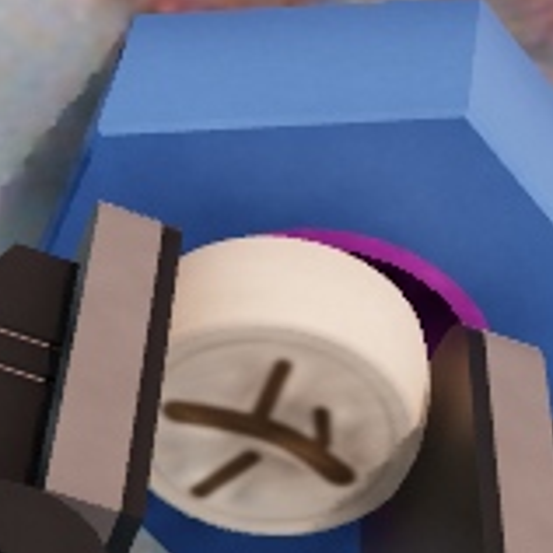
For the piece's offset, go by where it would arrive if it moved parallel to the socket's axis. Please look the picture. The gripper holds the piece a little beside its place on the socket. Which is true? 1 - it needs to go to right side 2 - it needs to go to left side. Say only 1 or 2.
1
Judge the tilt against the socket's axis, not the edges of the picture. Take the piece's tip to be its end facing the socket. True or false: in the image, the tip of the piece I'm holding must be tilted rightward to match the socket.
True
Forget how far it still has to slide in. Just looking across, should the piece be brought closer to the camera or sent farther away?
farther away
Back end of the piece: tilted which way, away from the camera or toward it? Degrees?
Away from the camera, 3°
